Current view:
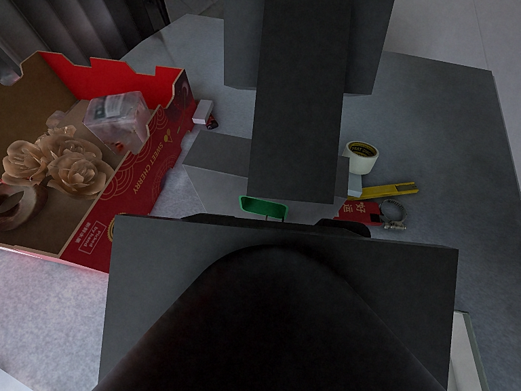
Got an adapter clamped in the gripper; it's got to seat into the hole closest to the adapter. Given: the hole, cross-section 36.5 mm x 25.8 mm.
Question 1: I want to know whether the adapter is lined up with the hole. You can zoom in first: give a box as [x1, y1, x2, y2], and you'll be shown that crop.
[200, 130, 350, 280]
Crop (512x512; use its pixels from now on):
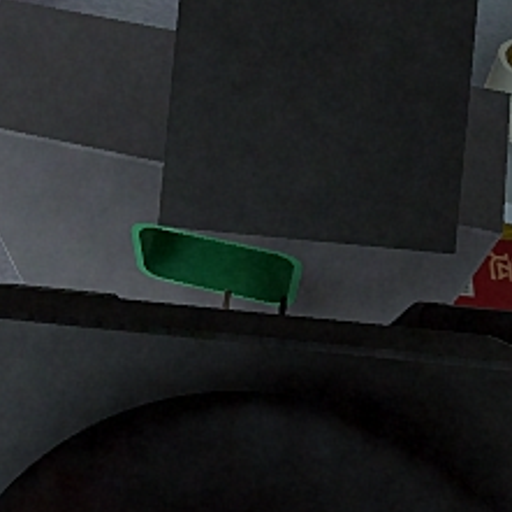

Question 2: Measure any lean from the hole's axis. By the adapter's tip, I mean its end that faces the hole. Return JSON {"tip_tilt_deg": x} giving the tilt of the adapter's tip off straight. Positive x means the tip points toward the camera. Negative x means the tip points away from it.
{"tip_tilt_deg": 5.5}

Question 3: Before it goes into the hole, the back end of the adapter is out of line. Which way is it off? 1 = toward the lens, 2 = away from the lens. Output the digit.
2

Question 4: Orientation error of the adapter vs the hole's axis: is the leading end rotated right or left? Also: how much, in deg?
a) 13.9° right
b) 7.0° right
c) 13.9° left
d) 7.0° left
d

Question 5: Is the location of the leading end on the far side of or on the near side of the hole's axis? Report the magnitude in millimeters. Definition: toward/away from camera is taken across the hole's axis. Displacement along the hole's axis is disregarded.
far side, 1.5 mm

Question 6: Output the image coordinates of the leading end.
(255, 297)

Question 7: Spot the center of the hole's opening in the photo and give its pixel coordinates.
(215, 267)

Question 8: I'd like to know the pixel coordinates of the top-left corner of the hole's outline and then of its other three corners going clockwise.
(137, 223), (296, 258), (285, 306), (145, 274)

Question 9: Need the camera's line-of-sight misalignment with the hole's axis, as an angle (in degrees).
64.1°

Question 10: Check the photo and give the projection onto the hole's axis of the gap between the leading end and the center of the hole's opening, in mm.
4.2 mm

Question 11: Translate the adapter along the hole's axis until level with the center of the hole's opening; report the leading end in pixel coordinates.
(259, 281)
